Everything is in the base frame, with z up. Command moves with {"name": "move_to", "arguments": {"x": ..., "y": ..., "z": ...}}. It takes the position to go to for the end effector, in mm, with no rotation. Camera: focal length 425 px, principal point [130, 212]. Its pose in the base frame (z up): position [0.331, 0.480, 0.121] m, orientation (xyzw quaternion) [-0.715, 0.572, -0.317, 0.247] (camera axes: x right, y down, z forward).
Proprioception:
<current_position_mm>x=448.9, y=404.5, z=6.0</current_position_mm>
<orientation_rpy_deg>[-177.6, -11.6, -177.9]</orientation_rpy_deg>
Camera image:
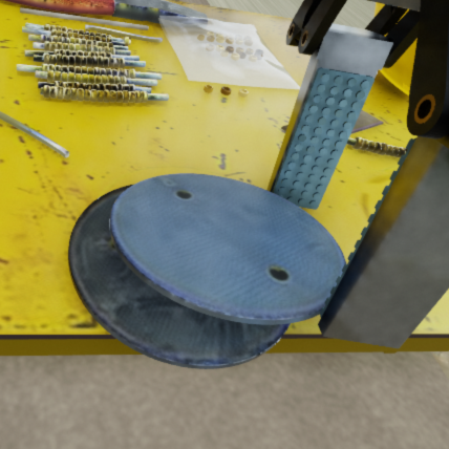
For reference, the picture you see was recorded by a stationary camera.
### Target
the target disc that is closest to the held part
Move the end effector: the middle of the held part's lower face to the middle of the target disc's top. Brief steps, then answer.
Now at x=448.9, y=404.5, z=6.0
Move by x=-6.5, y=12.8, z=-9.5
x: 448.9 - 6.5 = 442.4
y: 404.5 + 12.8 = 417.3
z: 6.0 - 9.5 = -3.5
Answer: {"name": "move_to", "arguments": {"x": 442.4, "y": 417.3, "z": -3.5}}
